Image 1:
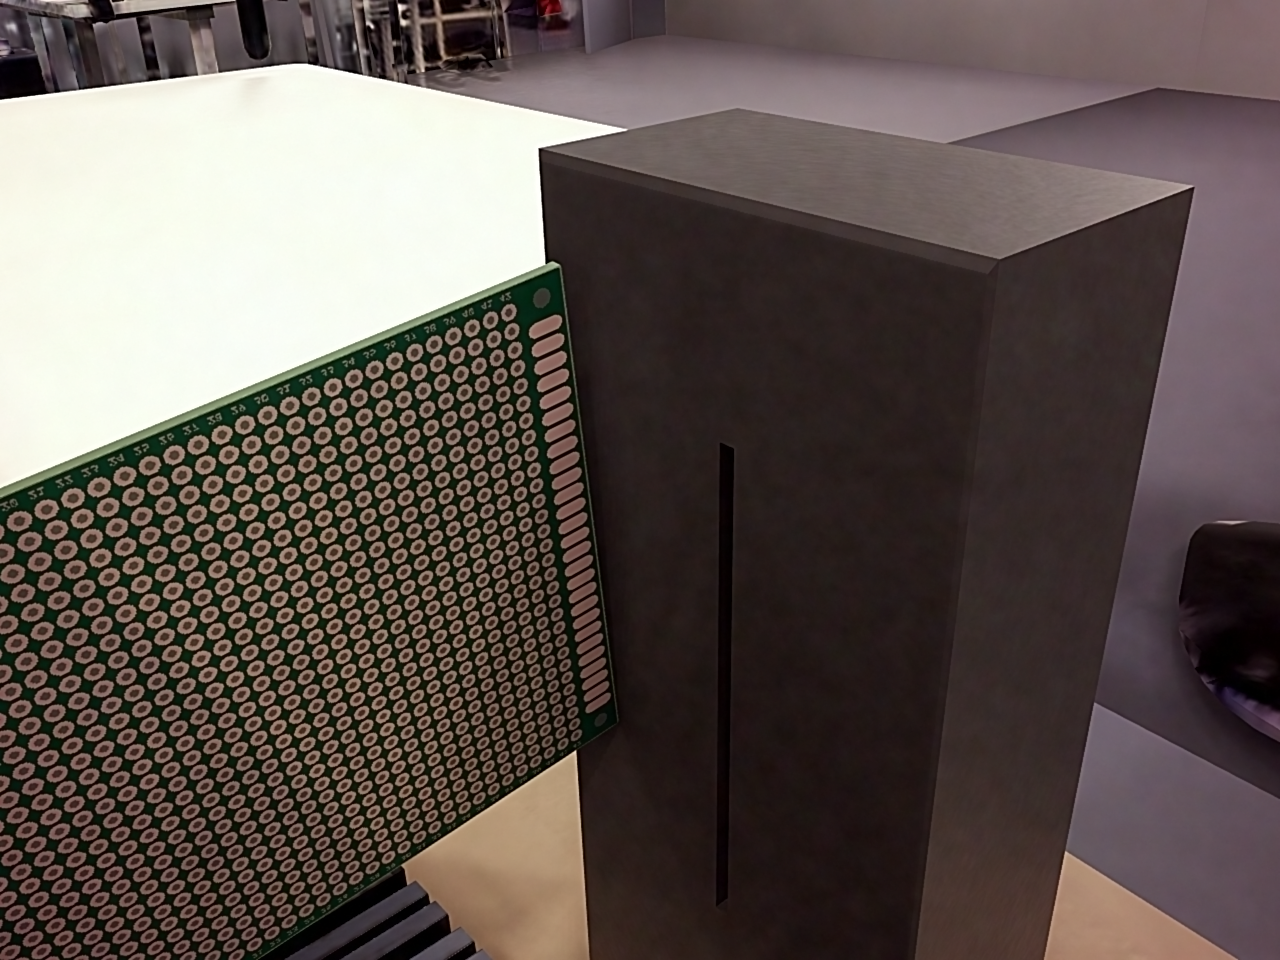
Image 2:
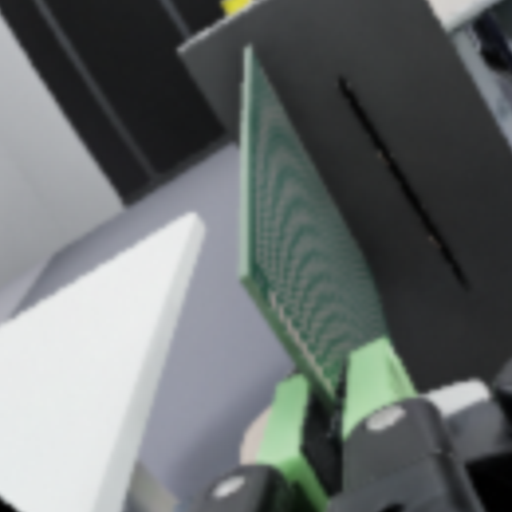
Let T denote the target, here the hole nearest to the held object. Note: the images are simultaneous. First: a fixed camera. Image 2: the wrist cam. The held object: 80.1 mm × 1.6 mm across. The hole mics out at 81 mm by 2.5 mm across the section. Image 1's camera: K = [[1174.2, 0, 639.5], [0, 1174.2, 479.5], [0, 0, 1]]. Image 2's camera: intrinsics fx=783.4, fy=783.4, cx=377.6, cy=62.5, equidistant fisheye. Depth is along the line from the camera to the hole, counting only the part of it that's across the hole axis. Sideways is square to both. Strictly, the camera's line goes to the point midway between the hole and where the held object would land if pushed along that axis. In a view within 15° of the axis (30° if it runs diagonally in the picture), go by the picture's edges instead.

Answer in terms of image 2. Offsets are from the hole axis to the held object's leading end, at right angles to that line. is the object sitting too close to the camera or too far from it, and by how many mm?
too close to the camera, 20 mm

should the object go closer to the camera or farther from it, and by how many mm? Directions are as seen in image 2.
farther from the camera, 20 mm

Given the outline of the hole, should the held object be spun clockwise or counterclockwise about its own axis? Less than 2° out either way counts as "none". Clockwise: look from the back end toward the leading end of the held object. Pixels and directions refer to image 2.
counterclockwise

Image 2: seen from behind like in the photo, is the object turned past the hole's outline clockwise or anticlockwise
clockwise

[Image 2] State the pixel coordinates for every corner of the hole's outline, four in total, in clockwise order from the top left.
(334, 79), (341, 75), (472, 288), (466, 292)

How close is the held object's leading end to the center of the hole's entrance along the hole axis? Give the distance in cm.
0.6 cm

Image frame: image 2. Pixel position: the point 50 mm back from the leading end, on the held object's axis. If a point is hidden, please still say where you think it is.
(327, 251)

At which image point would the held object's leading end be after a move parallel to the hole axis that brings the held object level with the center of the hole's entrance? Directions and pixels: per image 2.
(310, 161)

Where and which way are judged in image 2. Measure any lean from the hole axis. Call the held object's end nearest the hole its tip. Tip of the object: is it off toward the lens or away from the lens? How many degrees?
Toward the lens, 8°

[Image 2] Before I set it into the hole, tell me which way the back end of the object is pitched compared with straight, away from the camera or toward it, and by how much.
Away from the camera by 8°

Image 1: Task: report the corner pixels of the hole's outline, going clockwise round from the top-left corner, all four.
(719, 442), (734, 448), (727, 916), (716, 907)

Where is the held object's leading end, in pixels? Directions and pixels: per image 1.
(591, 524)

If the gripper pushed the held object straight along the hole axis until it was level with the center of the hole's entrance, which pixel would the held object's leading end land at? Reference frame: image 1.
(625, 509)

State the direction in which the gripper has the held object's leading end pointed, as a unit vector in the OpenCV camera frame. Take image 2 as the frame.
[-0.15, -0.27, 0.95]

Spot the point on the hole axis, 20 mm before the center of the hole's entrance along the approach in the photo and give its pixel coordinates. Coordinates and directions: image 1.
(615, 772)

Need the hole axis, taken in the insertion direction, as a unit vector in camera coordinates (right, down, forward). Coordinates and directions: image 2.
[-0.13, -0.12, 0.98]

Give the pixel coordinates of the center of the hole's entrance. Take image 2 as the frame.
(407, 189)

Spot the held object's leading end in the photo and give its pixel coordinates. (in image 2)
(311, 167)

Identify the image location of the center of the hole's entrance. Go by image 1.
(723, 705)

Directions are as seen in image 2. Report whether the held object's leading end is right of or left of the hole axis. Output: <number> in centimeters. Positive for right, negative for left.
-2.4

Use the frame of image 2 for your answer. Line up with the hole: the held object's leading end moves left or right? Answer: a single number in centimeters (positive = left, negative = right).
-2.4

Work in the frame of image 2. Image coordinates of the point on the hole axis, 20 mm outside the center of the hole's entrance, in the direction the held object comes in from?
(419, 209)

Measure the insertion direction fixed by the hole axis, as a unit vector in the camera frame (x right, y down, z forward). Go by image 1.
[0.75, -0.32, 0.58]
